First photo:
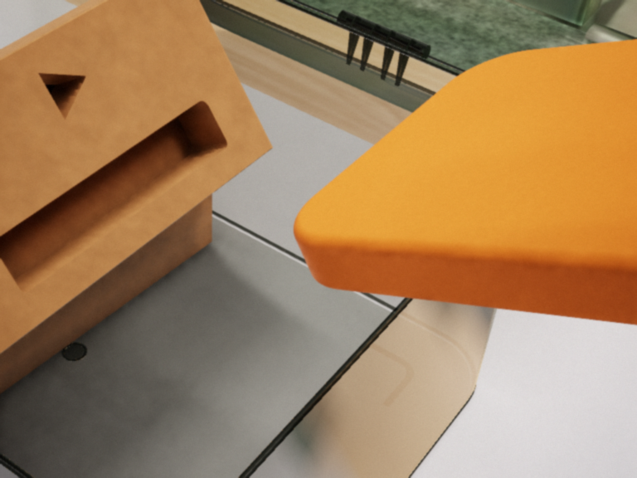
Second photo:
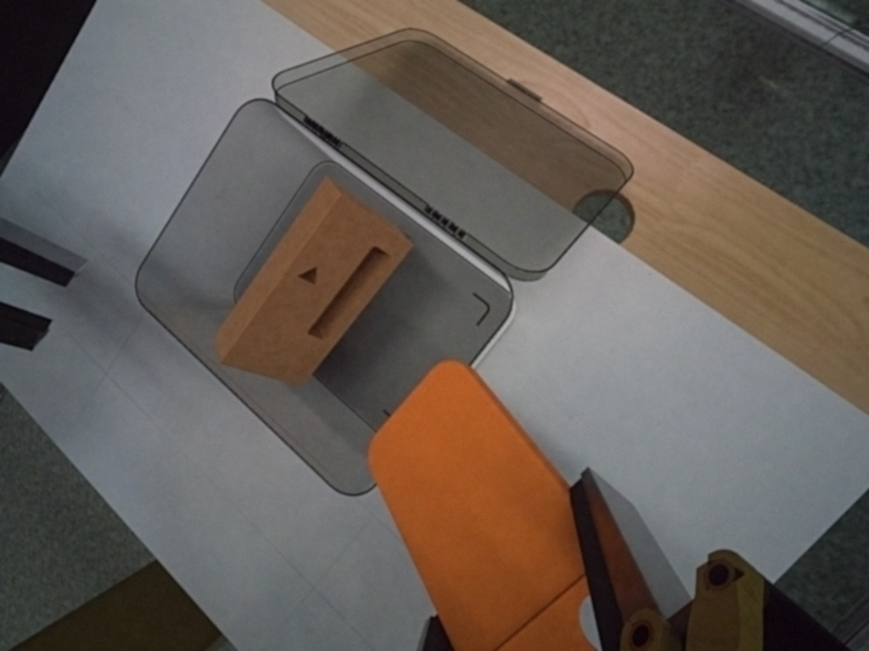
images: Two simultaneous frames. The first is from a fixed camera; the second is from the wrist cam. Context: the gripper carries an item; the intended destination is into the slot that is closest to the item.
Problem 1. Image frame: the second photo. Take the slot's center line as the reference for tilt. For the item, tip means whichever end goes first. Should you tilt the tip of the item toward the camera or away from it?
away

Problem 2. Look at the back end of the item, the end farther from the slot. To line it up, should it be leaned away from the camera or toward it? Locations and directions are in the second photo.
Toward it

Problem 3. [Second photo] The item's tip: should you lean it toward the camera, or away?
away

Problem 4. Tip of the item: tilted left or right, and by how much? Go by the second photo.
Left by 2.0°

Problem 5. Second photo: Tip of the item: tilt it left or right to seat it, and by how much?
Right by 2.0°
